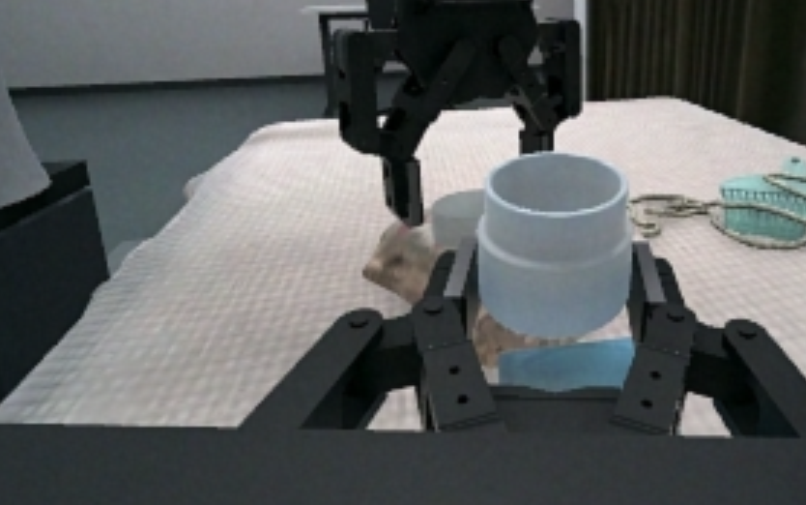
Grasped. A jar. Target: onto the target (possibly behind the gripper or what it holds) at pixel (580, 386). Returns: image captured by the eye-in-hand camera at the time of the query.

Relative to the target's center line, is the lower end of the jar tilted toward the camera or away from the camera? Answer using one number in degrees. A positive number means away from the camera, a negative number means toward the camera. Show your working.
If it were straight, the jar would be seen about 61° from end-on
It's seen about 54° from end-on
Its top leans 61 - 54 = 7° toward the camera, so its lower end points away from the camera
=> 7
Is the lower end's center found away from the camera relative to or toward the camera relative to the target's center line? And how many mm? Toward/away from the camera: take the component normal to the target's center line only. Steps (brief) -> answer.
Lower end at (554, 289), target at (580, 386)
Gap along the axis ≈ 28.4 mm
Pushed straight on, it lands at (555, 363)
Its miss has a component of 23.4 px away from the camera
Scale that way ≈ 1.88 px/mm
Offset = 23.4 / 1.88 = 12.4 mm
=> 12.4 mm away
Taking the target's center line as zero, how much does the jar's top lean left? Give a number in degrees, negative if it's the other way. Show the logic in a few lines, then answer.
Lower end at (554, 289)
30 mm back along its center line: (555, 210)
If it were straight, that would be at (553, 205)
The difference has a component of 3.0 px right
At about 3.1 px/mm, that's 3.0 / 3.1 = 1.0 mm
Its top leans asin(1.0 / 30) = 2° that way, so its lower end points left
=> -2
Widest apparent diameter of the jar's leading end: 149 px
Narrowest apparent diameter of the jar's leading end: 92 px
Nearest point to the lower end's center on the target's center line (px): (580, 308)
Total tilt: 8°
